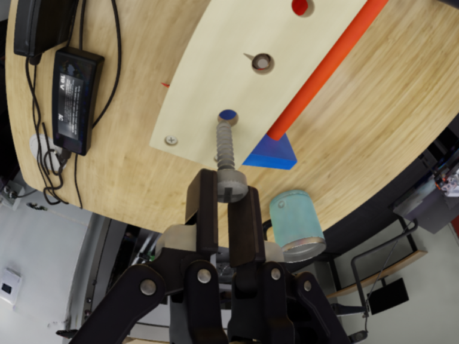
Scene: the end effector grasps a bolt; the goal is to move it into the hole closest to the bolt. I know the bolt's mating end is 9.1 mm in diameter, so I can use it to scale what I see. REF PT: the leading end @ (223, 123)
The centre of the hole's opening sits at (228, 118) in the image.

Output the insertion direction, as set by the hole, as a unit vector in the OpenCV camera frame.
[-0.05, -0.71, 0.70]

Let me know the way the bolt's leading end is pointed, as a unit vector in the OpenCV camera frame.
[-0.06, -0.82, 0.57]

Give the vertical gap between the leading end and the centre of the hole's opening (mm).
3 mm

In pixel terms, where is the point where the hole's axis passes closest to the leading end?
(228, 120)

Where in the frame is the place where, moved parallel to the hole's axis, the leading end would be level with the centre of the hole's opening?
(223, 121)

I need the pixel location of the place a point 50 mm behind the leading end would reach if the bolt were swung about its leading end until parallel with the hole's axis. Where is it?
(226, 185)

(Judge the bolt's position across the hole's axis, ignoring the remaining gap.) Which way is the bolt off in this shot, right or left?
It's off to the left.

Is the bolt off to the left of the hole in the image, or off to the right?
It's off to the left.

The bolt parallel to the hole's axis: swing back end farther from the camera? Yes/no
no
